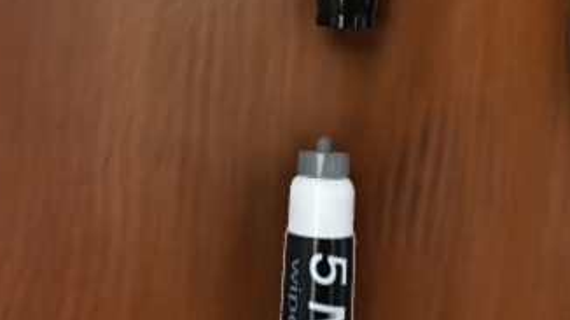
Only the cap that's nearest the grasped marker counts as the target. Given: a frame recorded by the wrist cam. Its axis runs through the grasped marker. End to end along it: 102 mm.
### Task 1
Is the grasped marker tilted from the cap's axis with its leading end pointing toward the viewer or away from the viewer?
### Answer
away

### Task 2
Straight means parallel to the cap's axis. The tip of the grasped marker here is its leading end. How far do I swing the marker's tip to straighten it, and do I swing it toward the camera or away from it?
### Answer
13°, toward the camera

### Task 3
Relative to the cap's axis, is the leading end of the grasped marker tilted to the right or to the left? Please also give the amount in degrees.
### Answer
left, 1°

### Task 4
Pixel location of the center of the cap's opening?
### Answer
(344, 26)

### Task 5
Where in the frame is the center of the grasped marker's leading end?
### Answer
(324, 136)

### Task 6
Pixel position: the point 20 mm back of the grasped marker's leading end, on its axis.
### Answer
(321, 219)

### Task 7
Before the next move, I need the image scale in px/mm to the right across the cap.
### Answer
3.8

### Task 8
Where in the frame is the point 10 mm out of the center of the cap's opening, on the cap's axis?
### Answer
(341, 64)

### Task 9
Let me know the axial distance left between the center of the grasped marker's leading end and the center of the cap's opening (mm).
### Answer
29.1 mm

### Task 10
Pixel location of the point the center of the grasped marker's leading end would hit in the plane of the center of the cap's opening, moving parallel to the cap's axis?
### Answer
(331, 25)
